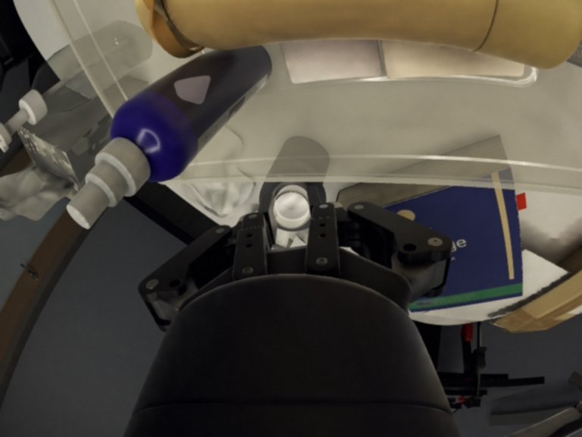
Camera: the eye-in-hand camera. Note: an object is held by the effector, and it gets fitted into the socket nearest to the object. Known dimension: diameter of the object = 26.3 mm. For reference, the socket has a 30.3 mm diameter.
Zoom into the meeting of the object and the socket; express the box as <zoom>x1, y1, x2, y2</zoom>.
<zoom>240, 150, 340, 250</zoom>
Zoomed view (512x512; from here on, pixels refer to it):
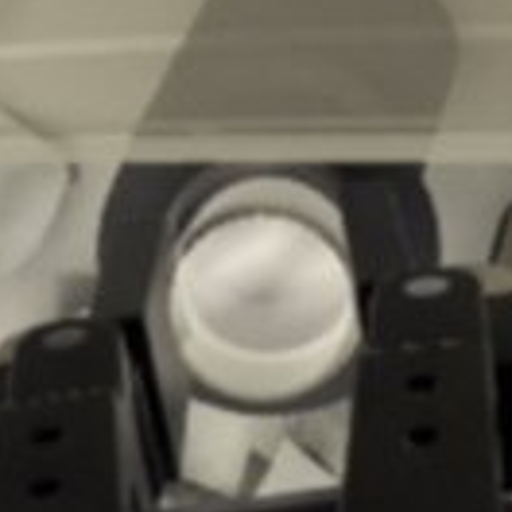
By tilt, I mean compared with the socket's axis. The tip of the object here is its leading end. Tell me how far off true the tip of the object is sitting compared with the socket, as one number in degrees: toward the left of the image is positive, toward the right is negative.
-2°
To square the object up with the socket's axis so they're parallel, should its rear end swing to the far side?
yes
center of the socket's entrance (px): [269, 258]
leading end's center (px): [269, 266]
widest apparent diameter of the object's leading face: 177 px
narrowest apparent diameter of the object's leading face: 174 px
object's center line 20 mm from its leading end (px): [265, 284]
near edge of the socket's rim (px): [266, 161]
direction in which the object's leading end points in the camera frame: [0.03, -0.18, 0.98]
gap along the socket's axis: 5 mm
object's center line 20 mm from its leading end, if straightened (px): [270, 310]
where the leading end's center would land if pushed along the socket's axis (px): [269, 257]
